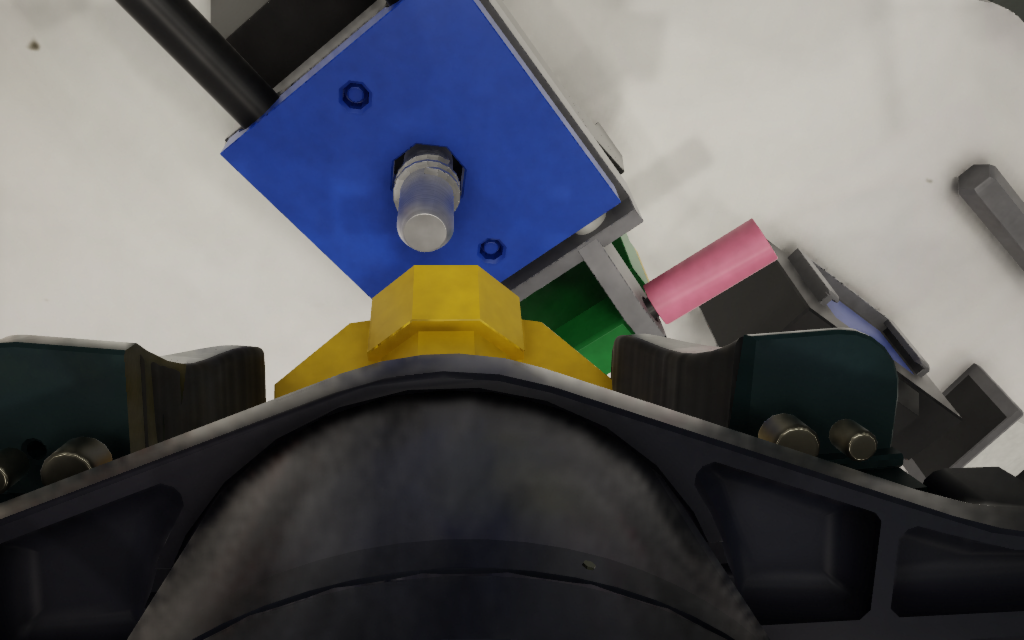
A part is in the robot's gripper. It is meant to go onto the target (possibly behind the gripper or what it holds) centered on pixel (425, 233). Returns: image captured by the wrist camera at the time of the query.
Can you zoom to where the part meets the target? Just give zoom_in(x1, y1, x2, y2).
zoom_in(300, 130, 550, 380)
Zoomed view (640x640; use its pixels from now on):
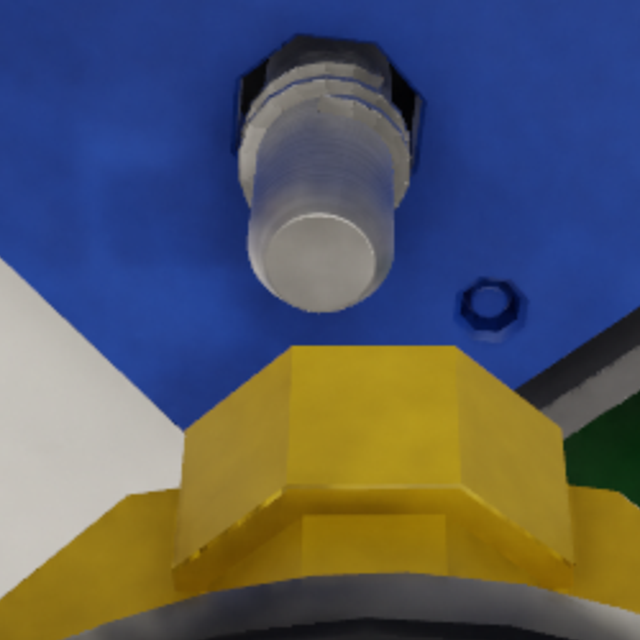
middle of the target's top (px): x=320, y=264
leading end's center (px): x=375, y=479
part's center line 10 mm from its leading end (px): x=375, y=557
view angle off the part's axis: 44.7 degrees
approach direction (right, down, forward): [-0.07, -0.57, 0.82]
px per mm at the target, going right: 9.3
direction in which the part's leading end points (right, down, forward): [-0.06, -0.71, 0.71]

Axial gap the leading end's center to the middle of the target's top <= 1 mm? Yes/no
no
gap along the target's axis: 0.0370 m
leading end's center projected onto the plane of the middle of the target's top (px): x=375, y=285

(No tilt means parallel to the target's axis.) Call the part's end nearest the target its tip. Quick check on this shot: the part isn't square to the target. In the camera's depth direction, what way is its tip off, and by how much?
Toward the camera, 9.9°

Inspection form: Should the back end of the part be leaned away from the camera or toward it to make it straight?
The back end should be leaned 9.9° toward the camera.

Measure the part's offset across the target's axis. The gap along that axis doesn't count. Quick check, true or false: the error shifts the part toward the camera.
False

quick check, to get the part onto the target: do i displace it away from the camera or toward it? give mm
toward the camera, 2.4 mm
